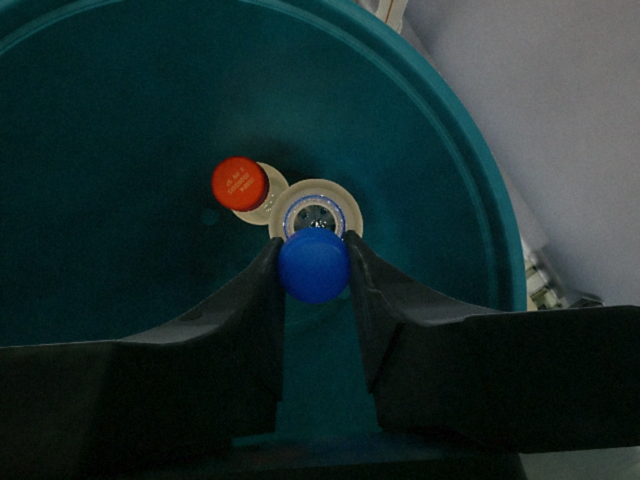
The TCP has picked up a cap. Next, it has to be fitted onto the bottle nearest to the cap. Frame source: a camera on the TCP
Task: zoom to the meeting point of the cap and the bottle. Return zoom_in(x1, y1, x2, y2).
zoom_in(220, 130, 450, 360)
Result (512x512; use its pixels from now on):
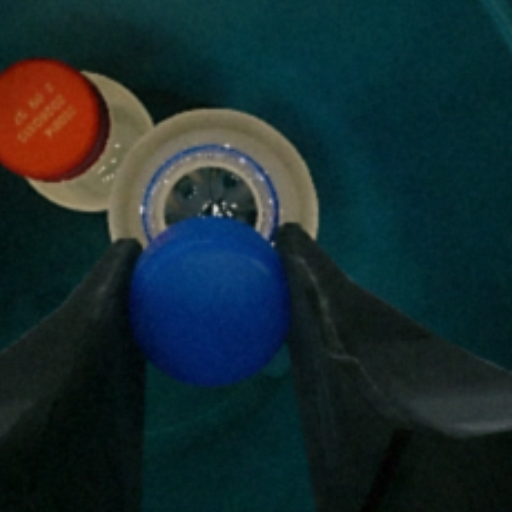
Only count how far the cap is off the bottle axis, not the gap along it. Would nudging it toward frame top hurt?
No
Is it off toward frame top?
No
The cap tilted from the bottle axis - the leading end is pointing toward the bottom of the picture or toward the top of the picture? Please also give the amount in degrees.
13° up
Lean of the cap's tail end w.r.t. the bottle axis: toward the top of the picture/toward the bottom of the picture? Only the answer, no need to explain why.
Down
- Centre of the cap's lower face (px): [209, 291]
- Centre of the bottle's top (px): [209, 212]
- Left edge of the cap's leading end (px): [131, 292]
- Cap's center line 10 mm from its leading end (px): [210, 309]
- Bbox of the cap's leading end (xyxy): [132, 215, 286, 362]
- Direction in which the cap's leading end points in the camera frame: [-0.04, -0.27, 0.96]
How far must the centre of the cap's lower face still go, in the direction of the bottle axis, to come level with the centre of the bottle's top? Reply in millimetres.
Hard to tell from nearly end-on: about 1 to 17 mm. A look from the side would settle it.
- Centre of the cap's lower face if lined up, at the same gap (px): [209, 212]
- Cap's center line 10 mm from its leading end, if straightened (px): [208, 296]
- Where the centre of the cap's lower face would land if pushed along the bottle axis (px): [210, 287]
